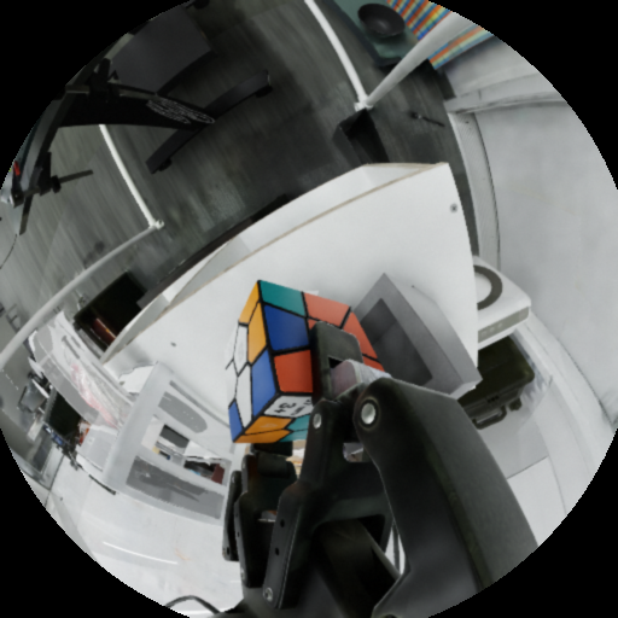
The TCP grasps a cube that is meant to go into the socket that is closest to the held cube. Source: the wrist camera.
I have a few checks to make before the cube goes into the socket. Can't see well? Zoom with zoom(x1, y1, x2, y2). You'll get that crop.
zoom(220, 230, 500, 510)
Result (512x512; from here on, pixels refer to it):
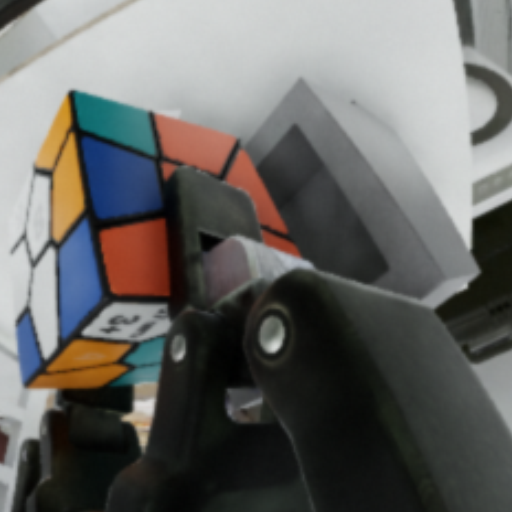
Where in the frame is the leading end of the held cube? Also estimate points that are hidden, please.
(218, 261)
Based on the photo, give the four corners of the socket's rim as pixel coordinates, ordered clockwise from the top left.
(295, 121), (390, 268), (254, 363), (201, 228)
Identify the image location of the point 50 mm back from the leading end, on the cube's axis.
(67, 250)
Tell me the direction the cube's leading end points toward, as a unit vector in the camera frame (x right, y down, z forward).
[0.83, 0.21, 0.52]
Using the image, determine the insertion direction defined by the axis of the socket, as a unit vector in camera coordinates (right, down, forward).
[0.83, 0.20, 0.52]
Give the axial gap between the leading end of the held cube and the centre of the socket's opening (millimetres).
24.2 mm
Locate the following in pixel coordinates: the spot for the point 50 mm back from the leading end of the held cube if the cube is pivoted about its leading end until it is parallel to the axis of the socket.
(67, 250)
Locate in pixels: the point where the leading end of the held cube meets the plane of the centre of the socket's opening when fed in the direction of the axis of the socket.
(269, 263)
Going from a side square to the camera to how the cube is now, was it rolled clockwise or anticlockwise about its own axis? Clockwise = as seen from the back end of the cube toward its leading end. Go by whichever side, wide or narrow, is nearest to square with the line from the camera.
Anticlockwise
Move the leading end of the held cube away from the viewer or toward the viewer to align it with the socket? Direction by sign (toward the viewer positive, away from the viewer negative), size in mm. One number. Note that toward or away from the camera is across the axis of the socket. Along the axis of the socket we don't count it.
+3.3
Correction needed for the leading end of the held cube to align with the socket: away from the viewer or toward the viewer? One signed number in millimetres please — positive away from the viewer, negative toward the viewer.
-3.3
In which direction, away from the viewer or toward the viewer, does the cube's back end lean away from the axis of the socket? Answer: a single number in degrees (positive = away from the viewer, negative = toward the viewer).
0
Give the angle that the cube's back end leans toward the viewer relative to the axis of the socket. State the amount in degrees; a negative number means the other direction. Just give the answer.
0
